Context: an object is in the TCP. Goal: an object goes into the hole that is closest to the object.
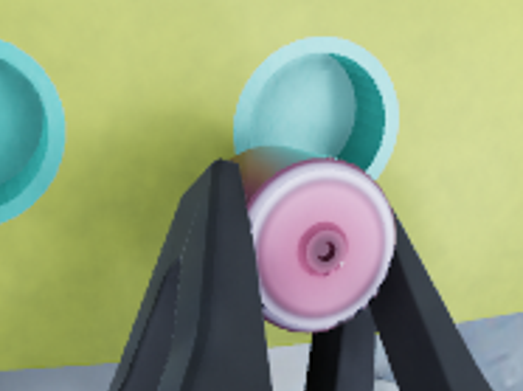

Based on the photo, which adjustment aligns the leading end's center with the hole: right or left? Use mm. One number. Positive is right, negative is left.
13.6
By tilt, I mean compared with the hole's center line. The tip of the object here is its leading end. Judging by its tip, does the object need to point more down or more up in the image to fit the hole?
up
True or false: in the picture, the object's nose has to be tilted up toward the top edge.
True
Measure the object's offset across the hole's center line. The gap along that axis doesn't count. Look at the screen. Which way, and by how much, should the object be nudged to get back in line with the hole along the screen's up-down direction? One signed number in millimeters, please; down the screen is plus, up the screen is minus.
-12.7 mm
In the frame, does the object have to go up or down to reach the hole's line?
It has to go up in the frame.
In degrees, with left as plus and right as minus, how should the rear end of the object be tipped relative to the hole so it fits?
+2°
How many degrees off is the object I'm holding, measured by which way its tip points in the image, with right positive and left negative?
-2°
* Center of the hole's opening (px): [319, 126]
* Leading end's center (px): [269, 223]
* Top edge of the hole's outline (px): [320, 52]
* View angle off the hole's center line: 26°
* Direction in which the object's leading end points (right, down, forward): [-0.34, -0.09, 0.93]
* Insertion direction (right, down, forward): [-0.31, -0.21, 0.93]
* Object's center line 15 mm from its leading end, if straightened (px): [304, 255]
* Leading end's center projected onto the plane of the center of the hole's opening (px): [246, 201]
